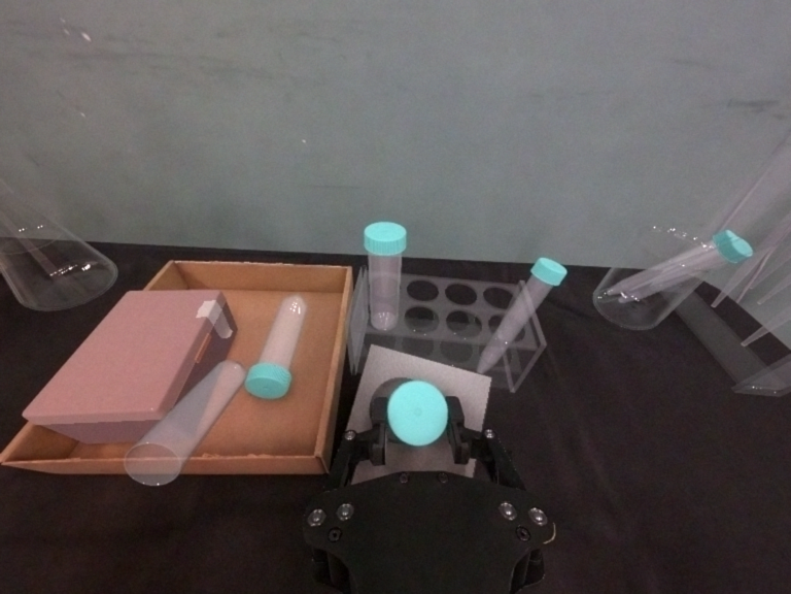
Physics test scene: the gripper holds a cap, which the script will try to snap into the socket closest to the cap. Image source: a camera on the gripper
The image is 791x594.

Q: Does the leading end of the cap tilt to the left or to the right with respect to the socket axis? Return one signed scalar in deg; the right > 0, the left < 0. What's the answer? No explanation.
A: +1

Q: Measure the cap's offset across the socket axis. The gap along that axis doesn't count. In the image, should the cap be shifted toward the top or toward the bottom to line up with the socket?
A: Toward the bottom
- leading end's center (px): (416, 411)
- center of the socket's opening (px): (400, 409)
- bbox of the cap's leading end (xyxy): [387, 380, 445, 443]
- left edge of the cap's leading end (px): (387, 411)
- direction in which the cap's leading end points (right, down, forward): [0.01, 0.33, 0.94]
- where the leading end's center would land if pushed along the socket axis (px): (414, 408)
